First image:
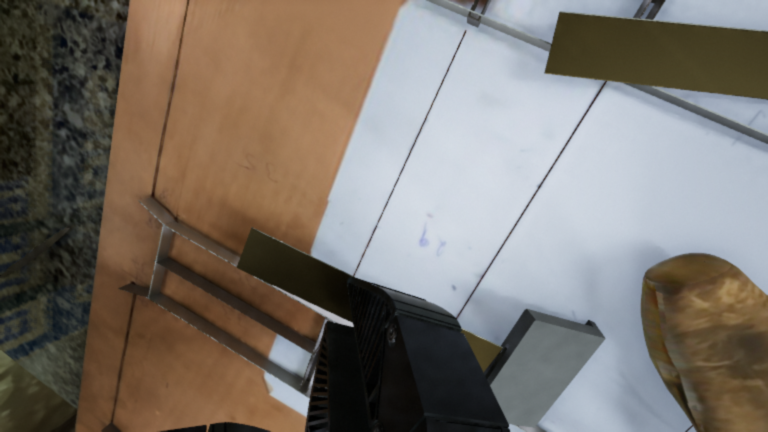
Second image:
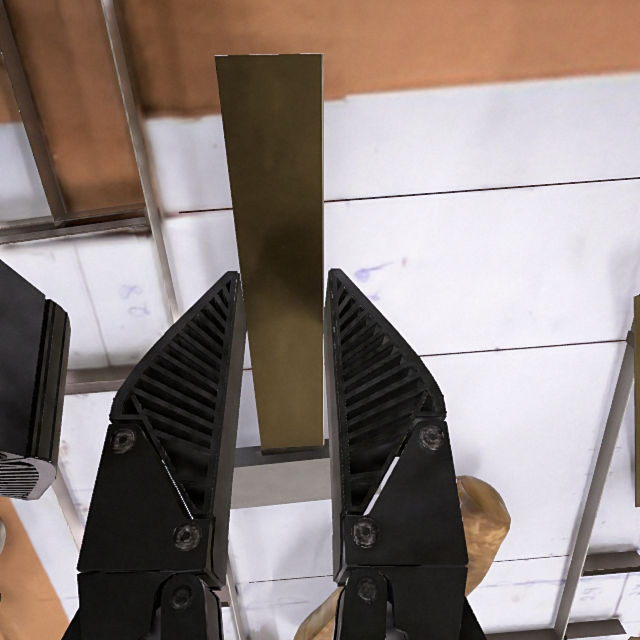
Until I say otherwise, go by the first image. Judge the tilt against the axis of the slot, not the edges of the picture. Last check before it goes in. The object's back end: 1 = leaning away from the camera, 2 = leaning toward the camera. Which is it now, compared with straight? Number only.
1
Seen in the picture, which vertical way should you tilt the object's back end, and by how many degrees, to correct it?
Down, 12°
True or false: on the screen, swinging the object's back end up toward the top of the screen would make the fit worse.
True
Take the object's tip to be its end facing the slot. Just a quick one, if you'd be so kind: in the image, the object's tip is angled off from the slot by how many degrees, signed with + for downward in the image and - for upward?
+12°
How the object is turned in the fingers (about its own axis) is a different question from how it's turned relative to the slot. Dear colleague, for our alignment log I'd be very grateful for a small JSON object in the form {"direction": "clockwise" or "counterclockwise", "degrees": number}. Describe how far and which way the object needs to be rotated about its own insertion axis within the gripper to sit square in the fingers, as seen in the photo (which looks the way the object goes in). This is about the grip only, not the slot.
{"direction": "clockwise", "degrees": 2}
